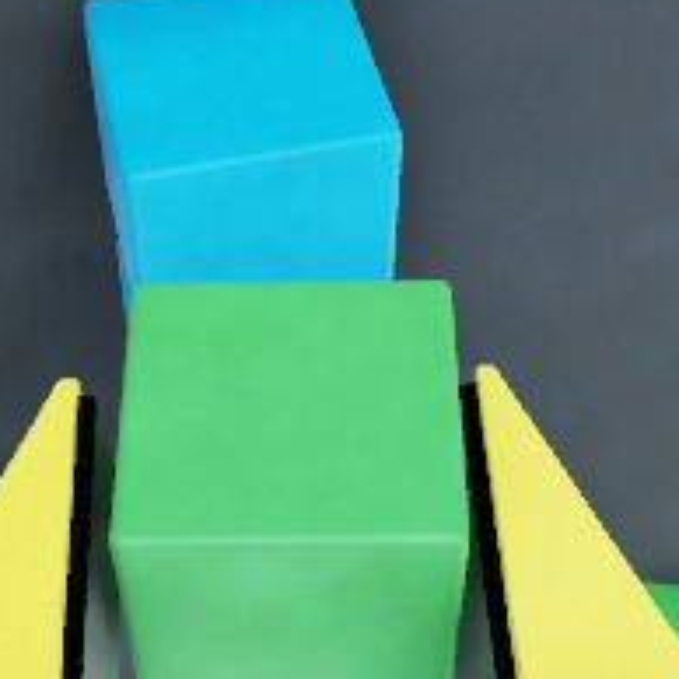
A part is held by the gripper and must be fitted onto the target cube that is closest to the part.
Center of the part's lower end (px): [294, 376]
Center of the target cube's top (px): [268, 254]
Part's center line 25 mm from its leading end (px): [292, 589]
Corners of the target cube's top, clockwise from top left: [121, 180], [406, 133], [393, 317], [144, 362]
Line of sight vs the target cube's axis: 49 deg
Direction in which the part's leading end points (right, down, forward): [-0.01, -0.79, 0.61]
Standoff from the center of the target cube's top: 21.1 mm
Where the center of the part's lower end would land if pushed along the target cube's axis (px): [250, 226]
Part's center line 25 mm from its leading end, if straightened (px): [355, 585]
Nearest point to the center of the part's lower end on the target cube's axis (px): [312, 402]
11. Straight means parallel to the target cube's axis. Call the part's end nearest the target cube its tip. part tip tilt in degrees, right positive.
13
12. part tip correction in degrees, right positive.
-13
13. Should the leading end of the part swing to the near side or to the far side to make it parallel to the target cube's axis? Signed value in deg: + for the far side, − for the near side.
-4
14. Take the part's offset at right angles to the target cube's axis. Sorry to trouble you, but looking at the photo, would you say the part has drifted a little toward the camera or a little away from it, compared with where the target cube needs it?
toward
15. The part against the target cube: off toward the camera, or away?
toward the camera
